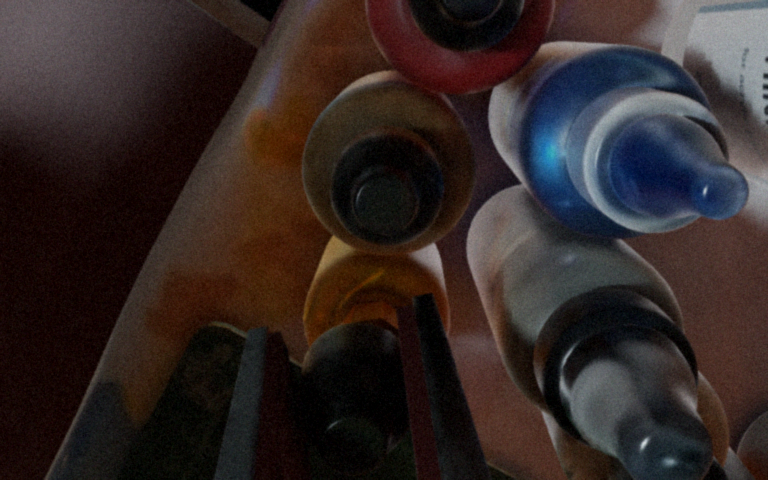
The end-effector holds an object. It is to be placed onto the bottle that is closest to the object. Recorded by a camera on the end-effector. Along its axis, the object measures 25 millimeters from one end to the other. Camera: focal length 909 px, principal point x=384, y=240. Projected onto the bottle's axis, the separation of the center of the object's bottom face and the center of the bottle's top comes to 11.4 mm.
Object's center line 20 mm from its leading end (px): x=355, y=430
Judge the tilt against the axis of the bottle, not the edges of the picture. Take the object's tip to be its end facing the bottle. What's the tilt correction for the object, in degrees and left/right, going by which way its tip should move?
3° right
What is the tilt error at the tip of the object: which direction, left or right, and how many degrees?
Left, 3°
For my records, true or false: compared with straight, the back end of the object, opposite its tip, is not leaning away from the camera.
False
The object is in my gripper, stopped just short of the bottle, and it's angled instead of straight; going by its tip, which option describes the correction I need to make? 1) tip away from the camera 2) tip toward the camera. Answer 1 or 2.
1
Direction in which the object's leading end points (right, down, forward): [-0.01, -0.31, 0.95]
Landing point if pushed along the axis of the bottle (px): x=360, y=350
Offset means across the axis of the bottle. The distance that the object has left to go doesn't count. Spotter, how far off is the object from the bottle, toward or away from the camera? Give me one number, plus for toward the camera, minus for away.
+0.7 mm
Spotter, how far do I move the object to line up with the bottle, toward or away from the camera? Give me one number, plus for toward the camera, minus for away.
-0.7 mm
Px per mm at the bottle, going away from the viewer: 5.1
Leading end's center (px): x=357, y=372
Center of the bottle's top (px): x=372, y=355
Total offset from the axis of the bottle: 0.0024 m
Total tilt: 6 deg
